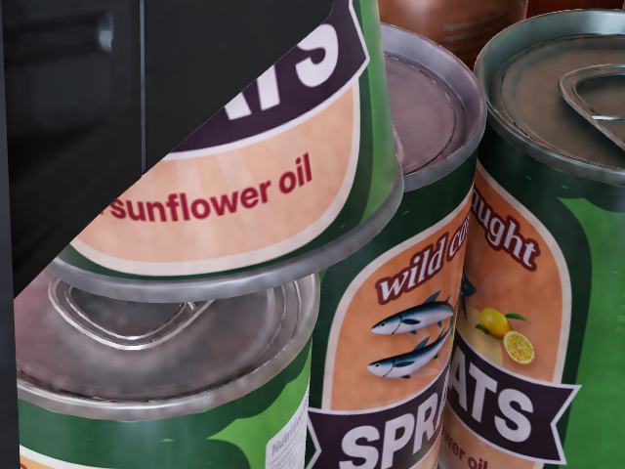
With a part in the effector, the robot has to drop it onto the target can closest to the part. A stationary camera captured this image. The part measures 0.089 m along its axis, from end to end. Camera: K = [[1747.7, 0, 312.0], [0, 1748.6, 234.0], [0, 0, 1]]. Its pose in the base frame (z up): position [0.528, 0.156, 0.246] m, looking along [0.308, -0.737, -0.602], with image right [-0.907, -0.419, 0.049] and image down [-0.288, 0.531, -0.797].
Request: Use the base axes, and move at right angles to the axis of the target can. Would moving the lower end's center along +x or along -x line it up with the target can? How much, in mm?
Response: +x, 8.0 mm
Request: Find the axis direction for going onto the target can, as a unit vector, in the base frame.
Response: [0.00, 0.00, -1.00]
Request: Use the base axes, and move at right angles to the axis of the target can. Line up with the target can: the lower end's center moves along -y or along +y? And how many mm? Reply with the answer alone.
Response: +y, 10.3 mm
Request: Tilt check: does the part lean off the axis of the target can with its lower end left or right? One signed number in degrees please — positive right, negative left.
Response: 10
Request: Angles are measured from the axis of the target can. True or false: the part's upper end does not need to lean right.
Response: false
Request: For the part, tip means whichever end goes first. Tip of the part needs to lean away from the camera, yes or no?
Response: Yes
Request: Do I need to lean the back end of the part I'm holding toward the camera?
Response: Yes.
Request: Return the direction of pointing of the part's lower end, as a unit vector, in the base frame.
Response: [-0.22, 0.06, -0.97]
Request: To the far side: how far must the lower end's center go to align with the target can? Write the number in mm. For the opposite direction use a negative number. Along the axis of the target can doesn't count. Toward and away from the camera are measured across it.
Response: -5.3
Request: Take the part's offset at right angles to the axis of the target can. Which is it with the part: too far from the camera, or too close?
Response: Too far from the camera, 5.3 mm.
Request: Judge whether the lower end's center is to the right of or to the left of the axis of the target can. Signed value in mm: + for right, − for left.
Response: 11.9
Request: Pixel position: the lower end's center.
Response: [217, 207]
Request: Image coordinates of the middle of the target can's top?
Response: [133, 278]
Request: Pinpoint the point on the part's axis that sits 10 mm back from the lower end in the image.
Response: [206, 144]
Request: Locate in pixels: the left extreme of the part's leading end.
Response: [31, 234]
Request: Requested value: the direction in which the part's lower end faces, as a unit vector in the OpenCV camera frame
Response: [0.13, 0.87, 0.47]
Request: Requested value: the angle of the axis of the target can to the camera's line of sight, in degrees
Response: 51°
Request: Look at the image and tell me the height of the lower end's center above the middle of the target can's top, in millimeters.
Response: 8.8 mm
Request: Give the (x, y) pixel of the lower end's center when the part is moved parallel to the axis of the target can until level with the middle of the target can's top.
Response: [216, 256]
